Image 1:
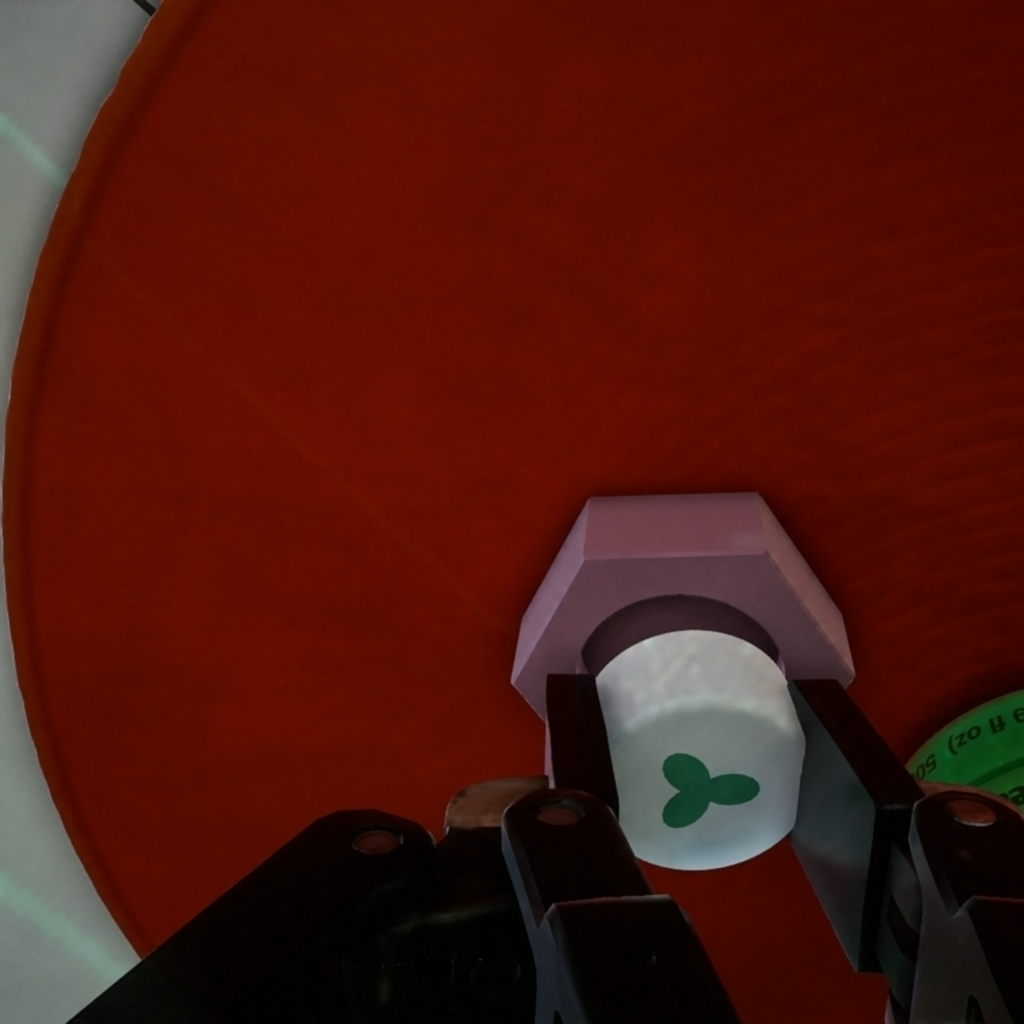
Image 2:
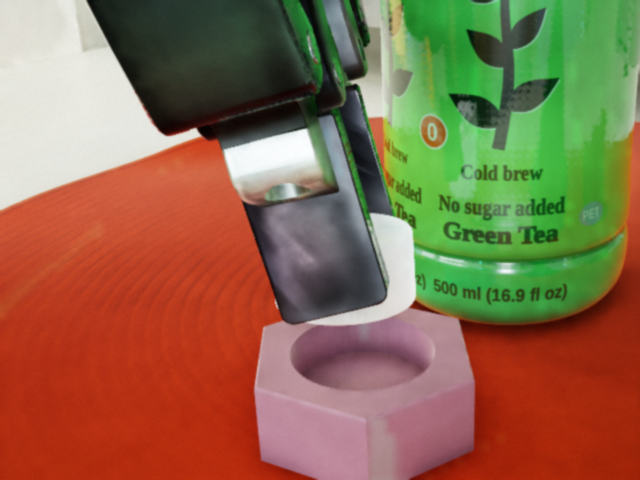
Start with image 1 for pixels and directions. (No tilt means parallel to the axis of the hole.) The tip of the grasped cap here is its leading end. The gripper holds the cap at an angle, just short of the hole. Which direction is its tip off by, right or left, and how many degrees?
Left, 7 degrees
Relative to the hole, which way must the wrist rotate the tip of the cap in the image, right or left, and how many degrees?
Right, 7 degrees
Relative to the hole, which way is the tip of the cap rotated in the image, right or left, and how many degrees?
Left, 7 degrees
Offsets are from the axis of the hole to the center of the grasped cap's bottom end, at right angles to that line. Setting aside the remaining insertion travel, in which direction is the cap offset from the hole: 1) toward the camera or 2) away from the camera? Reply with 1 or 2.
1
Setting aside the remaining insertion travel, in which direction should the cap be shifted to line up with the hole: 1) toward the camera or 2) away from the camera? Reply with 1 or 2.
2
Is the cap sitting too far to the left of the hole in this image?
No
